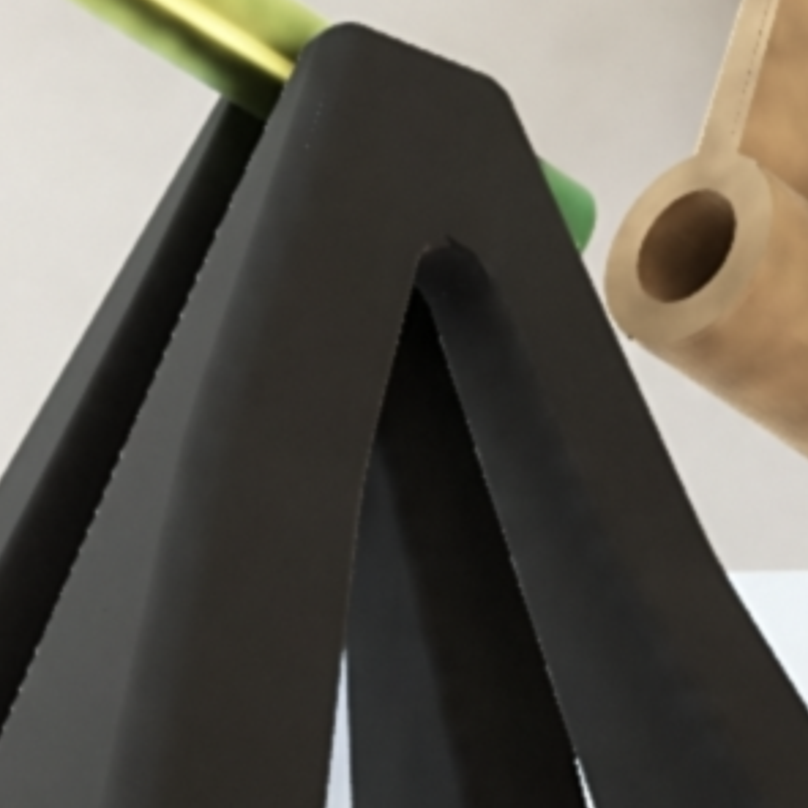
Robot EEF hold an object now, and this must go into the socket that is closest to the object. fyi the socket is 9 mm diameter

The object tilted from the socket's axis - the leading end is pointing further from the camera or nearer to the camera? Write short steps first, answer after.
Leading end at [569, 243]
30 mm back along its center line: [226, 25]
If it were straight, that would be at [250, 22]
The difference has a component of 19.4 px further from the camera
At about 7.13 px/mm, that's 19.4 / 7.13 = 2.7 mm
Its back end leans asin(2.7 / 30) = 5° that way, so its leading end points nearer to the camera
So: nearer
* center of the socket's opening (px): [685, 245]
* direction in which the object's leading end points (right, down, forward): [0.76, 0.51, 0.41]

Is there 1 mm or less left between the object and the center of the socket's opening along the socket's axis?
no
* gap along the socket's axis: 8.9 mm
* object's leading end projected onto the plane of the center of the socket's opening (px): [652, 300]
